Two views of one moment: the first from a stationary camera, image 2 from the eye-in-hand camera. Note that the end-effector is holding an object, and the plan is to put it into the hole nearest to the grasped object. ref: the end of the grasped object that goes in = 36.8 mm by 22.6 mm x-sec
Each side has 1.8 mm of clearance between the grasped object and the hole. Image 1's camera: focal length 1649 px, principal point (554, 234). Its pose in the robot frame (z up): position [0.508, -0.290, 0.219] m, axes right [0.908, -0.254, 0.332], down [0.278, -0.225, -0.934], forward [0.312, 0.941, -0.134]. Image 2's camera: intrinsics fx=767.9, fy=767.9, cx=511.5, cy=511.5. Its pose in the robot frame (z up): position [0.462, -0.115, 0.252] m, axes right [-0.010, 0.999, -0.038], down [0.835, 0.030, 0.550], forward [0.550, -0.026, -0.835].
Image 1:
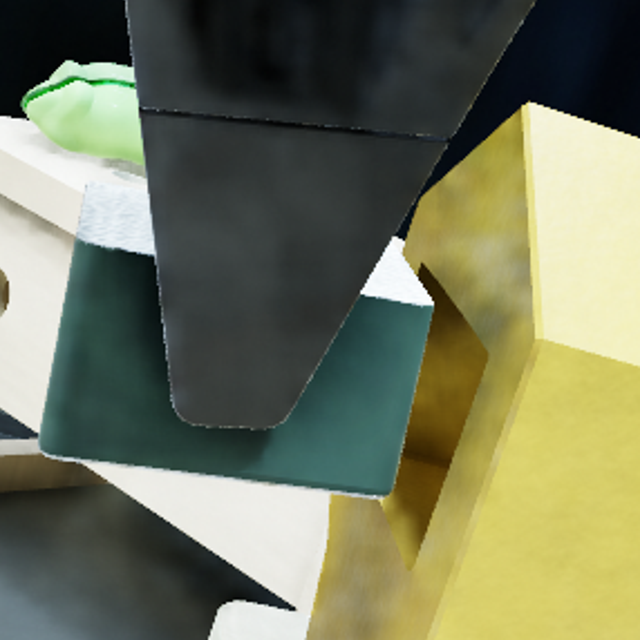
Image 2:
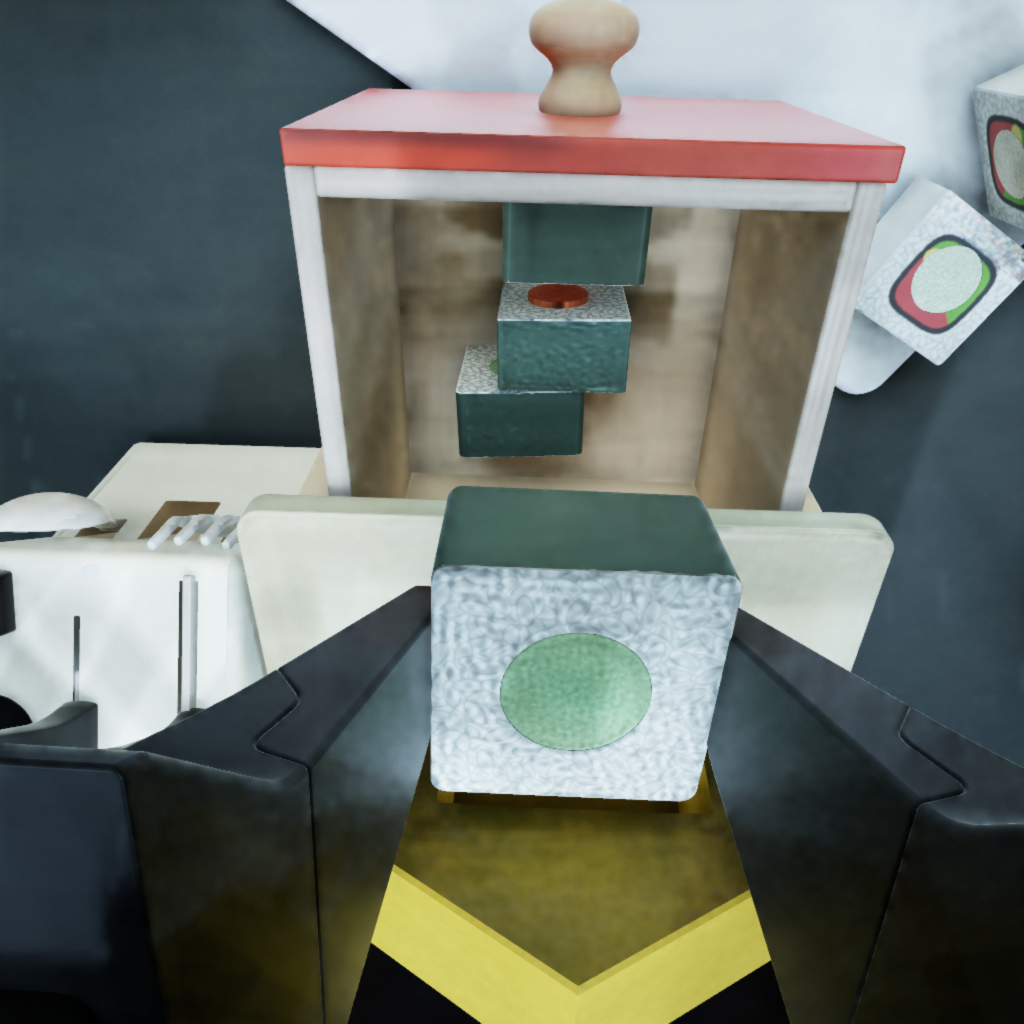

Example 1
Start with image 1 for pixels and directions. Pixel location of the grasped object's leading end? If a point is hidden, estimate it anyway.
(394, 359)

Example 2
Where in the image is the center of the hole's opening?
(416, 404)

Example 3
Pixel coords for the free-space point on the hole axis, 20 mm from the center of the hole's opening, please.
(252, 361)

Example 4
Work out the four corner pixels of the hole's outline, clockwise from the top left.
(422, 258), (490, 353), (409, 578), (357, 444)

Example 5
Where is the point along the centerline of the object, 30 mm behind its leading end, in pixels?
(128, 317)

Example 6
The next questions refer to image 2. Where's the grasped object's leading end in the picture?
(560, 742)

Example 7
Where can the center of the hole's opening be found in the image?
(572, 737)

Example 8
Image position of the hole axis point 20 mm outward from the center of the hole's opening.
(580, 645)

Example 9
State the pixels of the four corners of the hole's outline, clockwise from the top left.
(455, 673), (688, 683), (714, 816), (435, 802)

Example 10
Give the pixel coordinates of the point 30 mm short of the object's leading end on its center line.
(575, 571)

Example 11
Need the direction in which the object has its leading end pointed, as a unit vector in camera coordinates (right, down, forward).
[-0.04, 0.89, 0.45]

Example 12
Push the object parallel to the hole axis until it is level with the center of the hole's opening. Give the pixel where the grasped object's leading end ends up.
(558, 763)

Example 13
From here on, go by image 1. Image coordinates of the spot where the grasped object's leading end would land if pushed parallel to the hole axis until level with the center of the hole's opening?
(434, 370)

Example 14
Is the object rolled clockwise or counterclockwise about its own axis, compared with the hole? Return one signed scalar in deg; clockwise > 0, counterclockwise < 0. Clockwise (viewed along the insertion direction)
-2

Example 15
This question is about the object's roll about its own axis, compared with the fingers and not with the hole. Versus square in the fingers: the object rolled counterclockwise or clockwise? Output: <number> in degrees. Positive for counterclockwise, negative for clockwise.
1

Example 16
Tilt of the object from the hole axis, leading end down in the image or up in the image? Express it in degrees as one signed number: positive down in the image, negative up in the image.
-6

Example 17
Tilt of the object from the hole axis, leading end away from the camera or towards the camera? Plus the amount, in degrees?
towards, 3°

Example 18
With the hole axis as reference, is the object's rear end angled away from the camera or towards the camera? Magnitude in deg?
away, 3°

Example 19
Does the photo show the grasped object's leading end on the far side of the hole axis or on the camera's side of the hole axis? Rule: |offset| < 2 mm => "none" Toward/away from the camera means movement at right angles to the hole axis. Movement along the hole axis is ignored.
camera's side

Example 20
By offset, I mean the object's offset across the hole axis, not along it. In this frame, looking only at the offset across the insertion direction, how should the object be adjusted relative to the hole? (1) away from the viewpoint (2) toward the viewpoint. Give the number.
1
